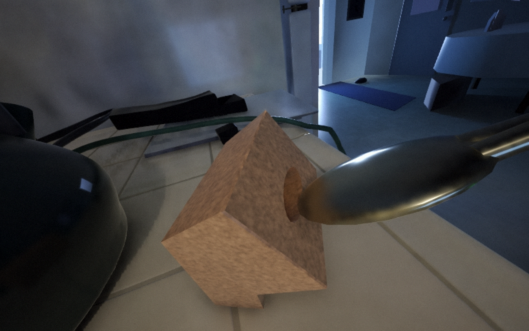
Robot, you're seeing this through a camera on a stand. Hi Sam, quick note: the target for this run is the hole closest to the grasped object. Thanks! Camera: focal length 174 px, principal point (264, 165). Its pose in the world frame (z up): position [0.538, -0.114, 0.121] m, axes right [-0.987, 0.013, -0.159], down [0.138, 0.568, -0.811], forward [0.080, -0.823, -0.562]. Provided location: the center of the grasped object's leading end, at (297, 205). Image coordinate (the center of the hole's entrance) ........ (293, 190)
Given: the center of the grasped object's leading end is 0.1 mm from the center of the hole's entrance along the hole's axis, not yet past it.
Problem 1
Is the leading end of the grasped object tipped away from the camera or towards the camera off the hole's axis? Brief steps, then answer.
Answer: Leading end at (297, 205)
50 mm back along its center line: (444, 156)
If it were straight, that would be at (441, 149)
The difference has a component of 1.7 px away from the camera
At about 0.96 px/mm, that's 1.7 / 0.96 = 1.8 mm
Its rear end leans asin(1.8 / 50) = 2° that way, so its leading end points towards the camera
So: Towards
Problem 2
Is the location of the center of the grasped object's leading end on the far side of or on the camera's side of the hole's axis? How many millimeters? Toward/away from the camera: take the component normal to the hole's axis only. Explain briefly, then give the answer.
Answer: Leading end at (297, 205), hole at (293, 190)
Gap along the axis ≈ 0.1 mm
Pushed straight in, it lands at (296, 205)
Its miss has a component of 3.4 px towards the camera
Scale that way ≈ 1.02 px/mm
Offset = 3.4 / 1.02 = 3.3 mm
So: 3.3 mm to the camera's side
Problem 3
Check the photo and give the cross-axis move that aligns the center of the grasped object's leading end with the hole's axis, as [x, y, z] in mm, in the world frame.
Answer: [0.1, -6.9, 2.6]
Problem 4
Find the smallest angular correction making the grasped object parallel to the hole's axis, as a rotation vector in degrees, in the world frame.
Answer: [1, 3, 0]
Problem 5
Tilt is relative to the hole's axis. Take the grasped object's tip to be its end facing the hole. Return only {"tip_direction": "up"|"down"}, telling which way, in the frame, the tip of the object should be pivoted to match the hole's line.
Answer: {"tip_direction": "down"}
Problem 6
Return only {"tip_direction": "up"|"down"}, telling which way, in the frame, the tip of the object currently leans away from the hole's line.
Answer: {"tip_direction": "up"}
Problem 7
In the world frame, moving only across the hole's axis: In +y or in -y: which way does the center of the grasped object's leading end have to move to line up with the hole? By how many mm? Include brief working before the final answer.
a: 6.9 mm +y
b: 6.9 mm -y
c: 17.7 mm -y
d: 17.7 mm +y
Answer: Move down in the image ≈ -6.6 mm, along [-0.27, 0.71, -0.66]
Move away from the camera ≈ 3.3 mm, along [-0.50, -0.68, -0.53]
y: -6.6 × 0.71 + 3.3 × -0.68 = -6.9 mm
So: b
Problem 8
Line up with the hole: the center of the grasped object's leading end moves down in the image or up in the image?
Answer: Up
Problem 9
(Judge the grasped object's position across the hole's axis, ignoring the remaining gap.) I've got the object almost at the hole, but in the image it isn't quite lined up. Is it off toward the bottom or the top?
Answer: bottom
